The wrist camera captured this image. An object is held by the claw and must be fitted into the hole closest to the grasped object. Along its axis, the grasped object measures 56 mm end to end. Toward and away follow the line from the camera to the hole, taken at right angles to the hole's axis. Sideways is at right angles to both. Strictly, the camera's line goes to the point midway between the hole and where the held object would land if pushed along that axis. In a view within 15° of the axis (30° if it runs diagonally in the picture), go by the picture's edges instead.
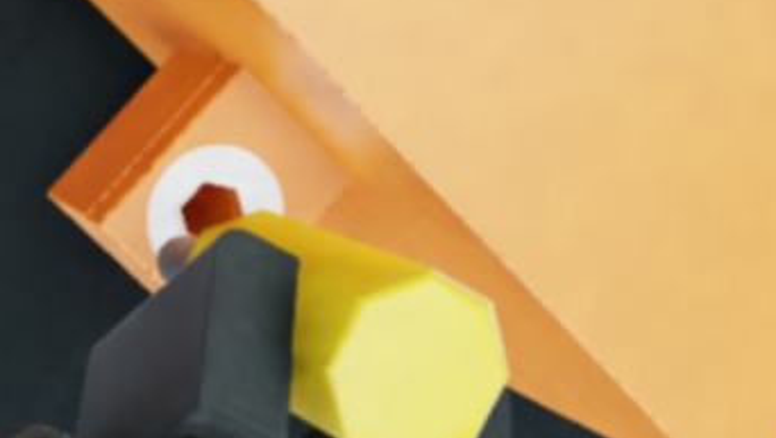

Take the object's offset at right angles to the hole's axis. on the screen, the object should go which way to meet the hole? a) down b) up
b
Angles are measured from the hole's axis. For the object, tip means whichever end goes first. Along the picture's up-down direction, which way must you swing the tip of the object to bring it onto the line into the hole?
Upward
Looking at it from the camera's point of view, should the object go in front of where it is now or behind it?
behind
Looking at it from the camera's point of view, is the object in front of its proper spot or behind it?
front
